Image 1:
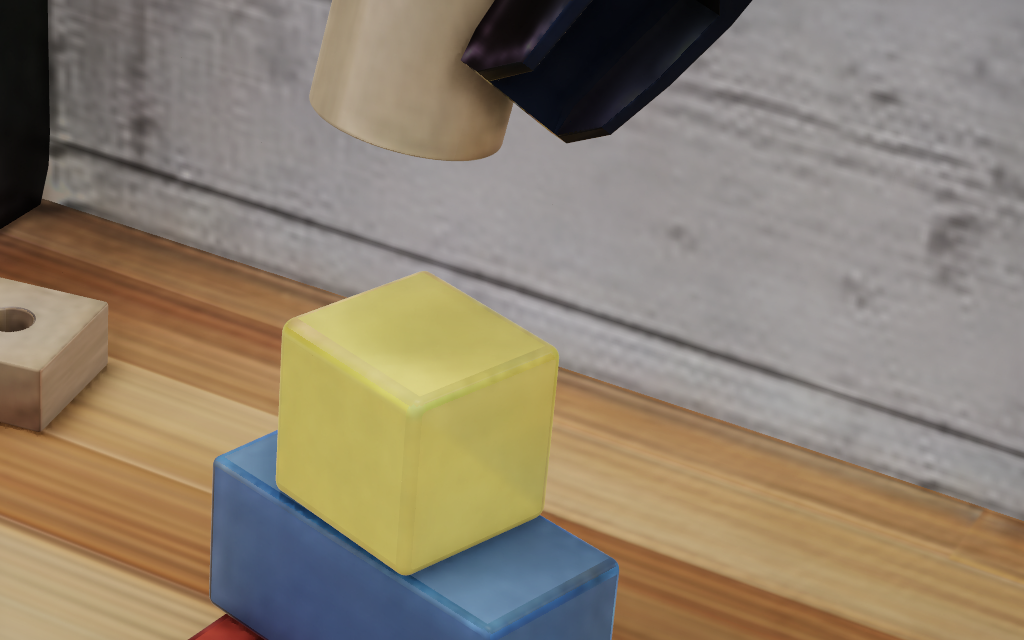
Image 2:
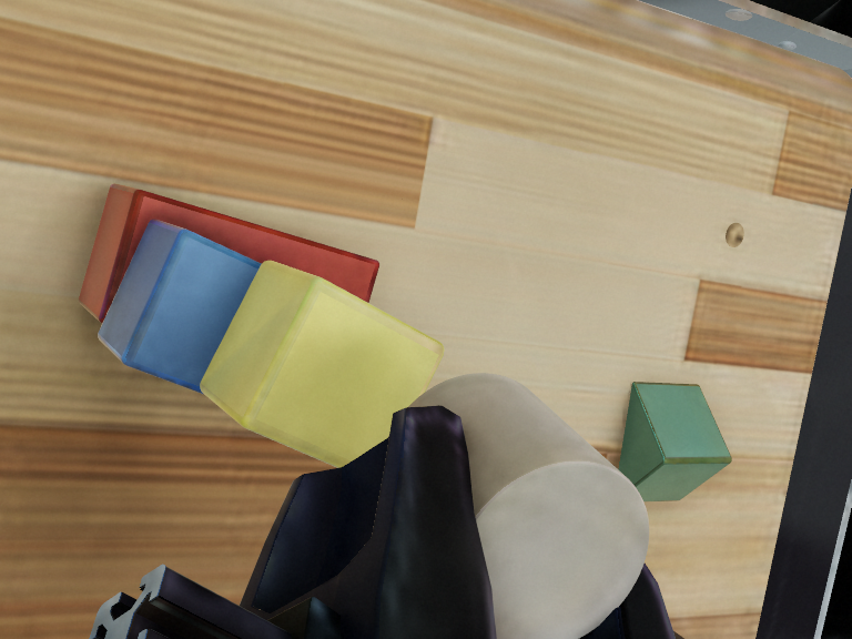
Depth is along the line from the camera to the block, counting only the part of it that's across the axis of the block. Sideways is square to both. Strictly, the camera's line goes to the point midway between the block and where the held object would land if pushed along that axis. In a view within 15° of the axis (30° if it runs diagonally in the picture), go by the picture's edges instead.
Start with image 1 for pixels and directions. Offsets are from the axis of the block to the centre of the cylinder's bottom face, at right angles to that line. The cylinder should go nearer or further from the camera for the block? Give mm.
Nearer, 6.5 mm.
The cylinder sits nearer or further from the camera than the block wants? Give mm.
Further, 6.5 mm.
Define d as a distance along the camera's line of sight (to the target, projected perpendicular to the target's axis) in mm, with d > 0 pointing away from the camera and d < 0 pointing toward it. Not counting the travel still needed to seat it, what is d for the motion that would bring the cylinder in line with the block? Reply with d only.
-6.5
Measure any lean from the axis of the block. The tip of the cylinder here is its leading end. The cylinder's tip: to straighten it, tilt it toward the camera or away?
Away, by 6°.
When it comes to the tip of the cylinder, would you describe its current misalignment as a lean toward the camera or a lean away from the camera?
Toward
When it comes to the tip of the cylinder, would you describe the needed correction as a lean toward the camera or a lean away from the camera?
Away
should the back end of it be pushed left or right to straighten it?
left
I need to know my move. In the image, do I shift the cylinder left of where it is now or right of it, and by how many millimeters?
Right of it, 4.4 mm
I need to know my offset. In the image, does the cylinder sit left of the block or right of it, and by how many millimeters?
Left of it, 4.4 mm
